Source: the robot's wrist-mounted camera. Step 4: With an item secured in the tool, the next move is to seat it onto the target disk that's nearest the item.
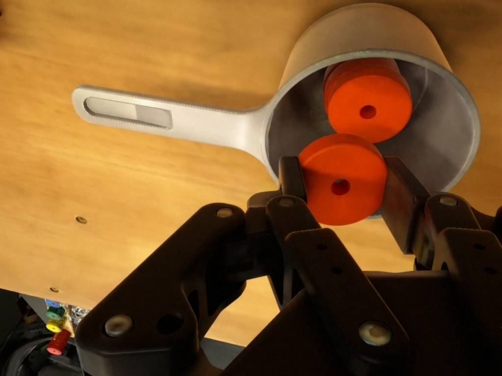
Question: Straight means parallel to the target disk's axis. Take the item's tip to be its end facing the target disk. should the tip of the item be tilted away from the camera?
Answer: no
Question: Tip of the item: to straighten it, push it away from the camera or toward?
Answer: Toward
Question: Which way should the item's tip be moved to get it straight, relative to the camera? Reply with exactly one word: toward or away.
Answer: toward
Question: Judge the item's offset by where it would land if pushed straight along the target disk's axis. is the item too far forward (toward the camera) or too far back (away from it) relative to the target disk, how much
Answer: too far back, 3.2 mm
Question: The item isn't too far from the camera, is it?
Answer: Yes, it is.
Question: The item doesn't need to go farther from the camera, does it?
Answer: No, it doesn't.
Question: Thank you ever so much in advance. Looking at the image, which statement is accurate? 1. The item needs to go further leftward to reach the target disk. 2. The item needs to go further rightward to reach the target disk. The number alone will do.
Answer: 2
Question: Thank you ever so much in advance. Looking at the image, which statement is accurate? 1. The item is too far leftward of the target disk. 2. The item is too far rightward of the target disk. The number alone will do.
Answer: 1
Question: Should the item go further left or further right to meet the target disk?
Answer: right
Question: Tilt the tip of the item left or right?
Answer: Right
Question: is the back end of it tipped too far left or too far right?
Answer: right
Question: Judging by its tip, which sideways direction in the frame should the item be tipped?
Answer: Right
